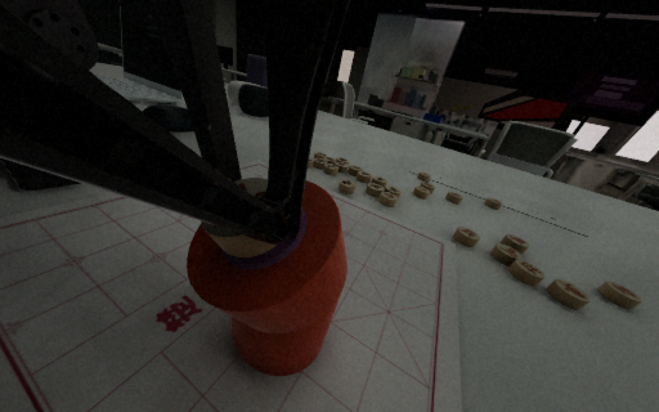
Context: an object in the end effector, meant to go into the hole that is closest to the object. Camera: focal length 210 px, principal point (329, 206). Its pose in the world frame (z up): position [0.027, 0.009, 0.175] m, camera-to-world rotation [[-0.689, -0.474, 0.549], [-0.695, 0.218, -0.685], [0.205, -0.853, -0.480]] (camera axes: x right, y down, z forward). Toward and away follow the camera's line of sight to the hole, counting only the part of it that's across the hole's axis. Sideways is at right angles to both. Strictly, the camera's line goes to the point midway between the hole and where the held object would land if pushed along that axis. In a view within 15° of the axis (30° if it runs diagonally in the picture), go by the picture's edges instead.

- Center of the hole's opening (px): (264, 227)
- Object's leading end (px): (255, 226)
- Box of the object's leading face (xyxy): [220, 201, 290, 259]
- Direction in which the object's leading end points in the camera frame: [0.10, 0.66, 0.74]
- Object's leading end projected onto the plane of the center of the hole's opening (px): (260, 233)
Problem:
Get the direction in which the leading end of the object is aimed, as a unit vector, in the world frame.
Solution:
[0.02, -0.43, -0.90]
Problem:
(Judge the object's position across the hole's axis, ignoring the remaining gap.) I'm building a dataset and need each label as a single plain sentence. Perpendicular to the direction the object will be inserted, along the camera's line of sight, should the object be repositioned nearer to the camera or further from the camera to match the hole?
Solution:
It should be repositioned further from the camera.
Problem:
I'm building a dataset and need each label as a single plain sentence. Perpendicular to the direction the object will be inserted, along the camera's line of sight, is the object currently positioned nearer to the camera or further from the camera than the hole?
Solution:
It is positioned nearer to the camera.
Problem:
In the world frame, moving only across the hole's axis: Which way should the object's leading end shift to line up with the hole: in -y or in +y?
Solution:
-y
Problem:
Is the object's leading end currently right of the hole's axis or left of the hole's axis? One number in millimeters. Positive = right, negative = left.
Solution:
-2.2
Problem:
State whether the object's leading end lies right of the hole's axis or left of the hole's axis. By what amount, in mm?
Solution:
2.2 mm left
